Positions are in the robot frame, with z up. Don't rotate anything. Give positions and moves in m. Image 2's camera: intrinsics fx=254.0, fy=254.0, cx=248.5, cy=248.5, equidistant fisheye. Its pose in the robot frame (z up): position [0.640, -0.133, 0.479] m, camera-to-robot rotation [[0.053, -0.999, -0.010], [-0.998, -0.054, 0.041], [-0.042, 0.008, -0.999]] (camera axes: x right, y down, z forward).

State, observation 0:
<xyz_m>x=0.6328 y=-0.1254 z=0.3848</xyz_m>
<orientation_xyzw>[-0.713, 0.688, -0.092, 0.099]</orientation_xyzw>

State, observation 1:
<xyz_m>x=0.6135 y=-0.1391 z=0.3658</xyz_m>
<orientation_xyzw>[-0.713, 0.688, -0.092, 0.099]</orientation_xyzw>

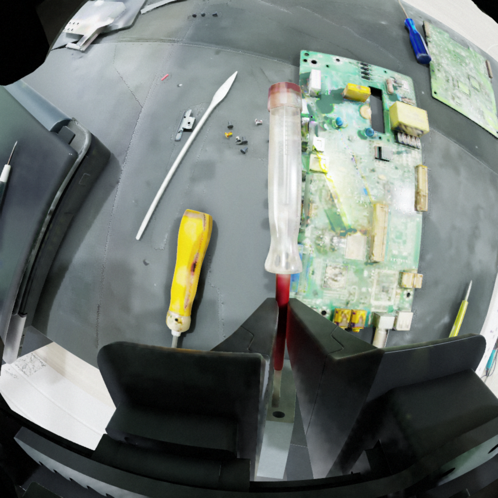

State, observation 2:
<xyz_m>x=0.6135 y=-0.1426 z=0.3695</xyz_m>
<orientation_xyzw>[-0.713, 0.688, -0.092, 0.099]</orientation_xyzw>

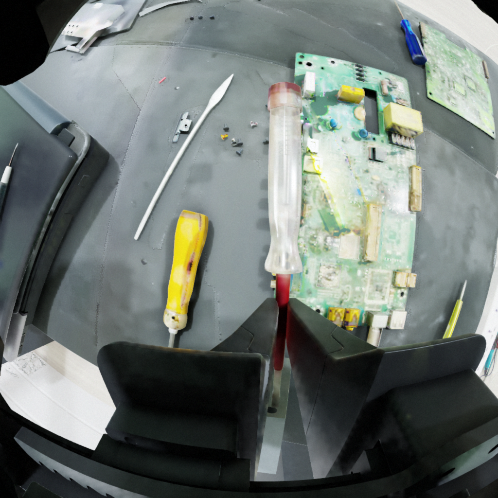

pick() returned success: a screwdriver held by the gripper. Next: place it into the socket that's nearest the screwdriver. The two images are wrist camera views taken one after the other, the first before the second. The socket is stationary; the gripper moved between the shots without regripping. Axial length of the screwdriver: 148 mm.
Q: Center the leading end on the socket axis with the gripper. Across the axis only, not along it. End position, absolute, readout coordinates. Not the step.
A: x=0.6135 y=-0.1409 z=0.3694

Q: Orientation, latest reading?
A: [-0.713, 0.688, -0.092, 0.099]

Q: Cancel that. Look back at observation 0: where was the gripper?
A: x=0.6328 y=-0.1254 z=0.3848
